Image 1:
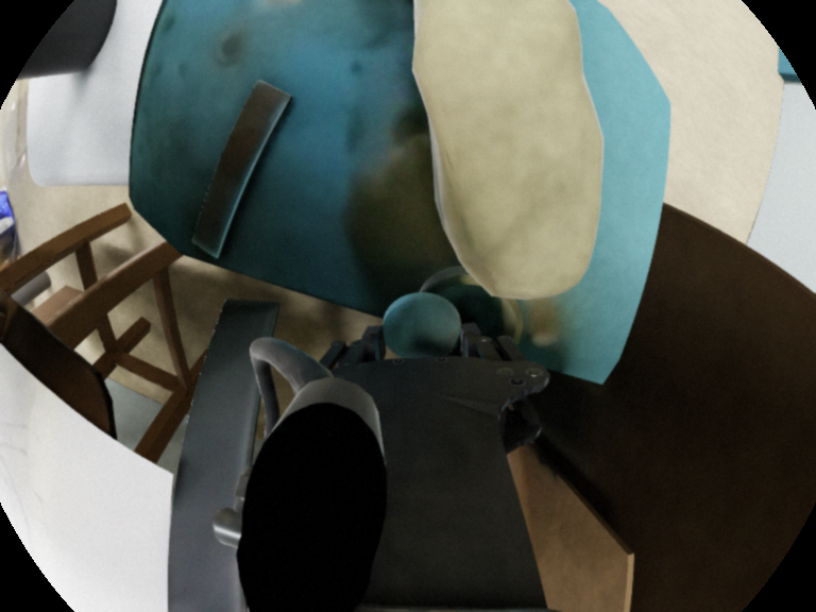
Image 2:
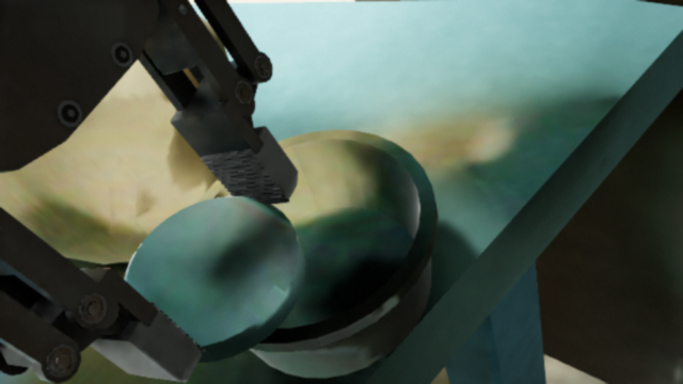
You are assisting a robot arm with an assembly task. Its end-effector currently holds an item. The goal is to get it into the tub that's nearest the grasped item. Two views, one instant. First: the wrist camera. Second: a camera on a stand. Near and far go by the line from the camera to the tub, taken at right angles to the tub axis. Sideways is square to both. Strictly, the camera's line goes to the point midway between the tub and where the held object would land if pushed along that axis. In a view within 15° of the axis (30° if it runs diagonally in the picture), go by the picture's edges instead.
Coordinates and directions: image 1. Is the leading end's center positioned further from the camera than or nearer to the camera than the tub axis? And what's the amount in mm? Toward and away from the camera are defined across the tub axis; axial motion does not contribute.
nearer, 11.4 mm
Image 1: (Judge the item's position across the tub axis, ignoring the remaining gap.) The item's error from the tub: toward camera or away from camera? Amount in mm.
Toward camera, 11.4 mm.
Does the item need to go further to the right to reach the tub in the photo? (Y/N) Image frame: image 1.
Y
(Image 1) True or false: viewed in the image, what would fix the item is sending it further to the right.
True
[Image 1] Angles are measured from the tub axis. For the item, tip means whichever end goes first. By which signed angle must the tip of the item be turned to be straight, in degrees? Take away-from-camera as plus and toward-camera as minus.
+2.8°
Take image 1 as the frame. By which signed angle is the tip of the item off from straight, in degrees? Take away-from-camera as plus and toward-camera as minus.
-2.8°
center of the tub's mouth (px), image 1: (464, 332)
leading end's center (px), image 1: (421, 323)
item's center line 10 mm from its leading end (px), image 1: (422, 334)
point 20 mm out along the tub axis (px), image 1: (468, 353)
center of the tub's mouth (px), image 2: (301, 223)
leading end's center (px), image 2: (222, 286)
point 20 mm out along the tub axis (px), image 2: (277, 173)
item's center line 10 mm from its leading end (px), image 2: (207, 262)
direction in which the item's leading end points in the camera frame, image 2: [0.21, 0.66, 0.72]
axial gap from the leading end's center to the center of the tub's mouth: 4.1 mm
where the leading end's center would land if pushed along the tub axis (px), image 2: (228, 294)
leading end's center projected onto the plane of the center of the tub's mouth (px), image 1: (422, 319)
